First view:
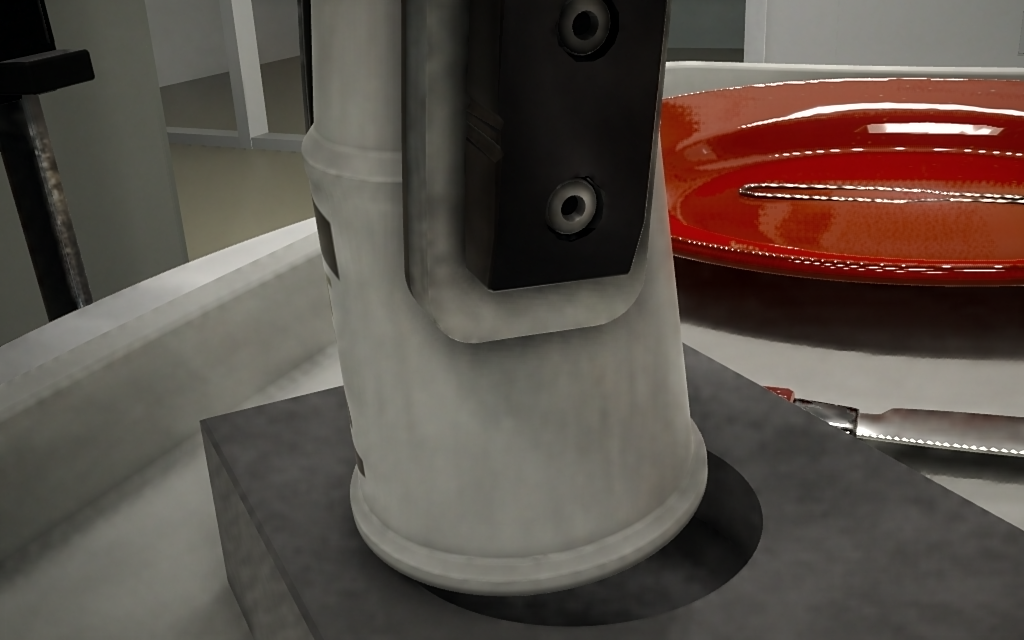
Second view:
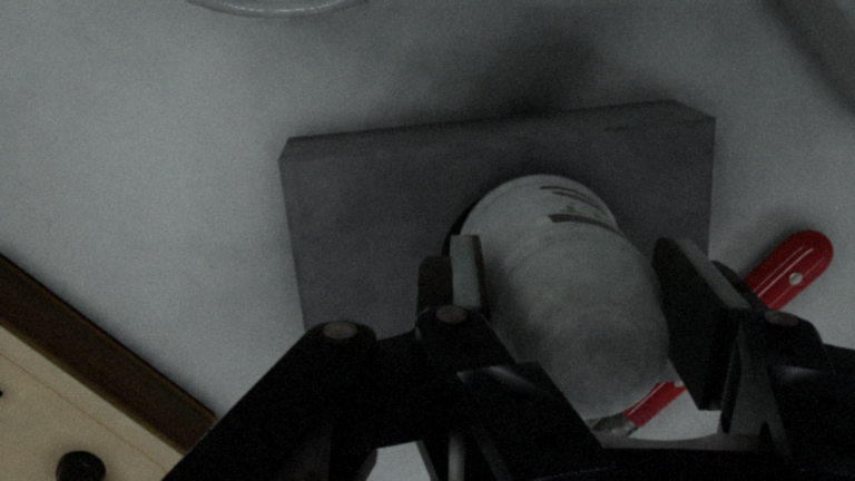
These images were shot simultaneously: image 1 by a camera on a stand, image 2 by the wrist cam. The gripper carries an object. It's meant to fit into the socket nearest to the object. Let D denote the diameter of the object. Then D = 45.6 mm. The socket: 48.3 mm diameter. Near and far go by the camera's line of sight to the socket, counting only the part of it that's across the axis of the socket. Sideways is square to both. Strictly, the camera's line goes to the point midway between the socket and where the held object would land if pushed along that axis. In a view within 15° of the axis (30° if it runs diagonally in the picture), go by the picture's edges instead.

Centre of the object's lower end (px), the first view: (528, 476)
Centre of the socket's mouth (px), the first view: (572, 507)
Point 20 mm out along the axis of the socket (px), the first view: (567, 367)
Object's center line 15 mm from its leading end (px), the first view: (514, 376)
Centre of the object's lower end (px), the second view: (538, 254)
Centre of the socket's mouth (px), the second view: (524, 264)
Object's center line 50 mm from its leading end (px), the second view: (575, 318)
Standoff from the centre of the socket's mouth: 4.4 mm
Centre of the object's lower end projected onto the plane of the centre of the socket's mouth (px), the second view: (534, 249)
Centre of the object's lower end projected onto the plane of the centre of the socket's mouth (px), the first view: (529, 505)
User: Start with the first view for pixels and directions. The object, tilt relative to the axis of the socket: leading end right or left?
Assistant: Right
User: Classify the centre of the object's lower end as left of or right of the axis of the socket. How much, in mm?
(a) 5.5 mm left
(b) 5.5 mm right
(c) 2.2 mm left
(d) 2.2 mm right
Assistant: a
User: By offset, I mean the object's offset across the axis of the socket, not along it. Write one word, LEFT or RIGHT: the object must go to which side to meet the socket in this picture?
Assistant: RIGHT
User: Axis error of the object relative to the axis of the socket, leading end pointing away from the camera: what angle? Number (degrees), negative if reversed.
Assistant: +6
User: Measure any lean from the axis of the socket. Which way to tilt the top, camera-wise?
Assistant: Away from the camera.
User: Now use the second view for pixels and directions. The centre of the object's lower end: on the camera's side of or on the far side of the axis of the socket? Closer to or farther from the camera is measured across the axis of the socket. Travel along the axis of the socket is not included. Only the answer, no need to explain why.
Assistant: Camera's side
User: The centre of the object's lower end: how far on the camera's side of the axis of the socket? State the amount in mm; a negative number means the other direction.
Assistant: +2.7
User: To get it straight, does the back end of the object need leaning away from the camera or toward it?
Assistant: Away from the camera
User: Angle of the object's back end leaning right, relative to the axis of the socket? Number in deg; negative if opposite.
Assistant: 0
